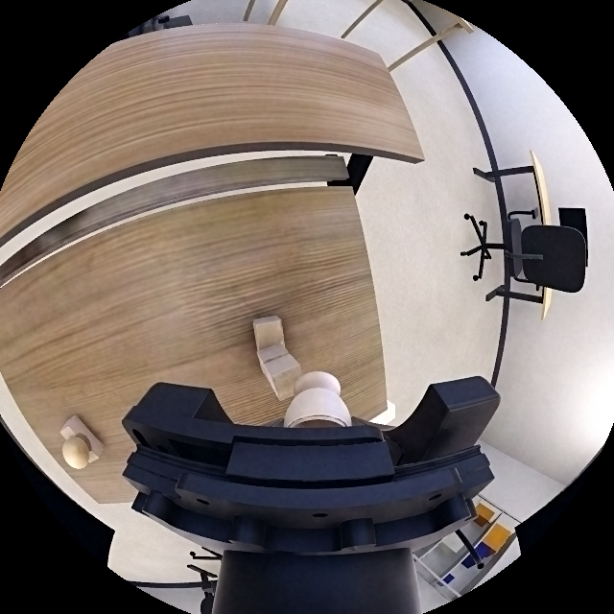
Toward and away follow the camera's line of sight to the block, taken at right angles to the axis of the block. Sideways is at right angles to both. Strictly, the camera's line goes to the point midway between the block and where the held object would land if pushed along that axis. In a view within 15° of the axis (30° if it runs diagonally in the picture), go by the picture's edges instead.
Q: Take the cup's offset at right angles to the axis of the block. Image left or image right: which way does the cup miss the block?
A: Image right

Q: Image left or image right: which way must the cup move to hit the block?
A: Image left

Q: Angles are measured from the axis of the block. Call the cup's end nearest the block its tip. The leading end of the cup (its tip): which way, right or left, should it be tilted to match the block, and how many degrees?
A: Left, 24°

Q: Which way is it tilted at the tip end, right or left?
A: right
